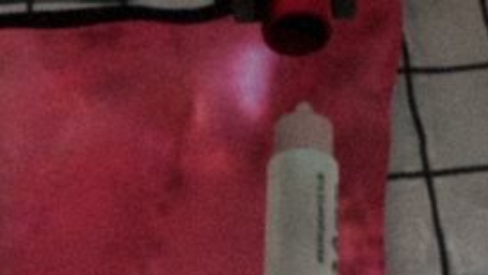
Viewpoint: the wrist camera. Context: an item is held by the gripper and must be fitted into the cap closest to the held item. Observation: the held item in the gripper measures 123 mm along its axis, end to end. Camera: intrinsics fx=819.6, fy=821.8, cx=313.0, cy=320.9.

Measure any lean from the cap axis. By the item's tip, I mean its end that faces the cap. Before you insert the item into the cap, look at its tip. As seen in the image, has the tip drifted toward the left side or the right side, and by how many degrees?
The right side, 5 degrees

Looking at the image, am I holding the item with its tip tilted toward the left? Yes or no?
No
